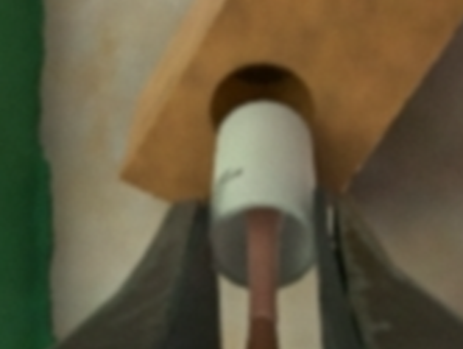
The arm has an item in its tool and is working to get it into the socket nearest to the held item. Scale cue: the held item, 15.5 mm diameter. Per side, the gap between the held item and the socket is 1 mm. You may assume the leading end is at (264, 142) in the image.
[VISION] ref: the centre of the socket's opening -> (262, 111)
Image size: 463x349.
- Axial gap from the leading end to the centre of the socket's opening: 2.2 mm
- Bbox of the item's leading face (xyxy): [217, 100, 310, 182]
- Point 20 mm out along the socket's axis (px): (262, 169)
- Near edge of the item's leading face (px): (263, 99)
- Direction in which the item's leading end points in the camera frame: [-0.06, -0.47, 0.88]
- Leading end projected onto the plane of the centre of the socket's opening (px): (264, 135)
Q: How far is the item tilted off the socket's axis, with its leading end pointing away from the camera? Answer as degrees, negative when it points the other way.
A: -1
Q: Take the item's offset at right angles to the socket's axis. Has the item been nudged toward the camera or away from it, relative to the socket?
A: Away from it
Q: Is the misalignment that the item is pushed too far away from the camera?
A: Yes
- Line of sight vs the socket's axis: 26 deg
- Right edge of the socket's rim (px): (314, 110)
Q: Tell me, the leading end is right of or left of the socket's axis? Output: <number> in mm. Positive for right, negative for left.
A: 0.3
